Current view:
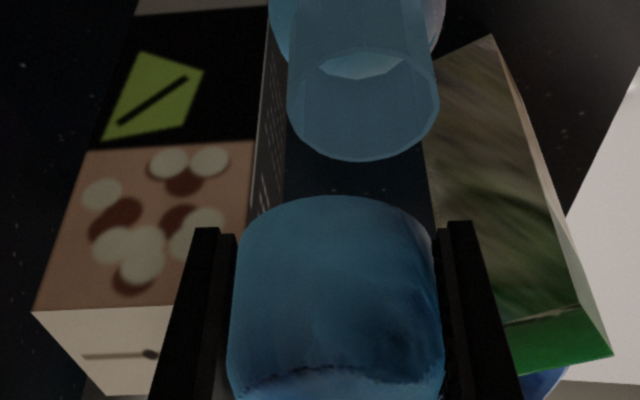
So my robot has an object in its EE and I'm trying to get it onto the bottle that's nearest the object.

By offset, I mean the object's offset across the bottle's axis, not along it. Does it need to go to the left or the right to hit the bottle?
right
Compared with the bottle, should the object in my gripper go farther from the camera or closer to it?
It should go closer to the camera.
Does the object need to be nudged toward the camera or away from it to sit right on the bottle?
Toward it
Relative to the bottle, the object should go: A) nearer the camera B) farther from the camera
A
